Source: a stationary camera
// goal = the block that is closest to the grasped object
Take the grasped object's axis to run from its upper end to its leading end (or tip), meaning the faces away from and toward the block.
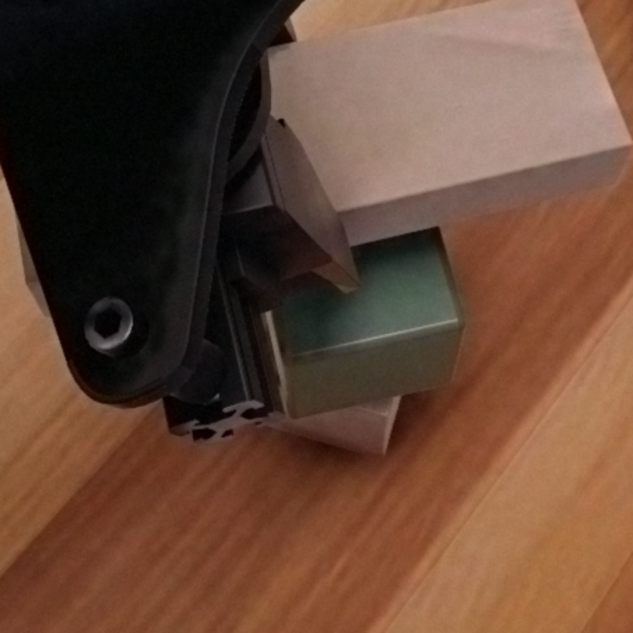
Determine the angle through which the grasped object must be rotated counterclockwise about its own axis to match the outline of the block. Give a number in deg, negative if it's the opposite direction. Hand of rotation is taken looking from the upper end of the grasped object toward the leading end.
-1.1

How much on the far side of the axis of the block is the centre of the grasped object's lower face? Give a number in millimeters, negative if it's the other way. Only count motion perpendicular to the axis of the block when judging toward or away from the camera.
11.8

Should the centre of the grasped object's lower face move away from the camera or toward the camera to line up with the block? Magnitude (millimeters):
Toward, 11.8 mm

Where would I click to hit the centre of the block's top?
(356, 262)

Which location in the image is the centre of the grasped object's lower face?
(317, 166)

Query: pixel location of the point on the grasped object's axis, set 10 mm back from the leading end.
(316, 135)

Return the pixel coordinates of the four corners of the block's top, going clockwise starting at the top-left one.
(245, 202), (423, 164), (471, 326), (282, 369)

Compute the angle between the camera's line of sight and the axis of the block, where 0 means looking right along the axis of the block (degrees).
23.6°

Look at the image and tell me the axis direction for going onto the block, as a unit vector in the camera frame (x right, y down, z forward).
[-0.02, 0.47, 0.88]

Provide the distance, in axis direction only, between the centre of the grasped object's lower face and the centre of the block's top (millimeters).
10.9 mm

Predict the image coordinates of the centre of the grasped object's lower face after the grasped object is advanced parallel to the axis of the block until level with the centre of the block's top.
(318, 197)

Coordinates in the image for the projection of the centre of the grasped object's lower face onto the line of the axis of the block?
(356, 234)
